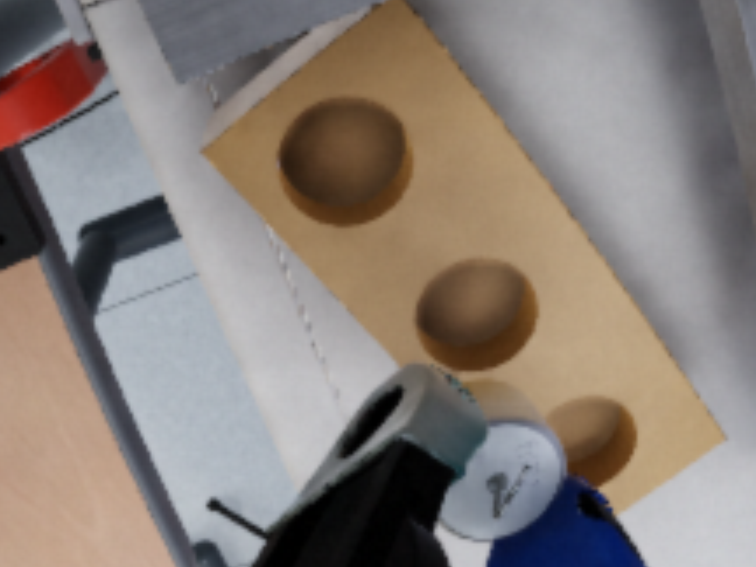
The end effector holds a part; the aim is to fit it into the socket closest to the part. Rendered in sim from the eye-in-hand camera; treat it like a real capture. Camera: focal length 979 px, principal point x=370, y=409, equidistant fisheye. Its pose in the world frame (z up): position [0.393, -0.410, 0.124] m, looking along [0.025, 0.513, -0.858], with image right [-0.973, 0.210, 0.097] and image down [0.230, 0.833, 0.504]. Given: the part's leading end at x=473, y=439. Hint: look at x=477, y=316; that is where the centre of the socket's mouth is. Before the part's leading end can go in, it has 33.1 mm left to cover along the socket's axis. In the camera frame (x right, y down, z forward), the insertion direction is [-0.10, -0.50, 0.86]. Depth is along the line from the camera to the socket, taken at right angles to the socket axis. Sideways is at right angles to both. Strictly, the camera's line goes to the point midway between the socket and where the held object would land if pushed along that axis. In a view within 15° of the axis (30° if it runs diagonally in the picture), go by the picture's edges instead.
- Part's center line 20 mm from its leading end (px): x=507, y=500
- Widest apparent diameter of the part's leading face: 138 px
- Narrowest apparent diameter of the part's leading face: 114 px
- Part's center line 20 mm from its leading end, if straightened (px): x=496, y=505
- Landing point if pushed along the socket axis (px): x=443, y=354

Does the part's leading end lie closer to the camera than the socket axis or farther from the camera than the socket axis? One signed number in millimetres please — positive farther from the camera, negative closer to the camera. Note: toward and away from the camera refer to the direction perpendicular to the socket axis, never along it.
5.4

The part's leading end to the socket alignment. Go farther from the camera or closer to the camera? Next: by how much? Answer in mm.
Closer, 5.4 mm

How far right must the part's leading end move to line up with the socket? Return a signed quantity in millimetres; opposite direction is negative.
9.3

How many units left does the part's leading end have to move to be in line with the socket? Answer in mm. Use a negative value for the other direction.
-9.3

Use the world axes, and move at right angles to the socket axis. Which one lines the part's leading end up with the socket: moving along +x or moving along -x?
-x

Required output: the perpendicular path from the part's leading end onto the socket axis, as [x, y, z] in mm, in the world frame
[-8.2, -7.0, 0.0]

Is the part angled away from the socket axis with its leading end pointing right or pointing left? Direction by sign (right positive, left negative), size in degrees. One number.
-6

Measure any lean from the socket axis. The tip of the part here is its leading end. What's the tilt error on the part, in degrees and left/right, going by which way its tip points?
6° left

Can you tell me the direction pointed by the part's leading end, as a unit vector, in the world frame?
[0.10, 0.02, -1.00]

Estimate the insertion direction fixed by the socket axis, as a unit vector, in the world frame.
[0.00, 0.00, -1.00]
